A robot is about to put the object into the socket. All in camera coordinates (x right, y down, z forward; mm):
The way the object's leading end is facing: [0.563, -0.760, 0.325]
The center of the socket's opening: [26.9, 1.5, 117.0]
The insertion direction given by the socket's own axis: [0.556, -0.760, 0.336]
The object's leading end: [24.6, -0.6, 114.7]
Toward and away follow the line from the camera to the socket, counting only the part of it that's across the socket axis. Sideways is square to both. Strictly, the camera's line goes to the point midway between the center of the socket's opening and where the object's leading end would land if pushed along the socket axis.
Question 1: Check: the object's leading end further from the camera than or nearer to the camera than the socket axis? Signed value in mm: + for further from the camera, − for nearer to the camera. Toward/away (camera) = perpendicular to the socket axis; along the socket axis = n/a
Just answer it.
-2.9
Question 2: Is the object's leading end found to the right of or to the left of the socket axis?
Left
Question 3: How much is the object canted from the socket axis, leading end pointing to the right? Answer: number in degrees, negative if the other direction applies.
0
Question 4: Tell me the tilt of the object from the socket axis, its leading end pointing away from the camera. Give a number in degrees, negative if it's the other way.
-1
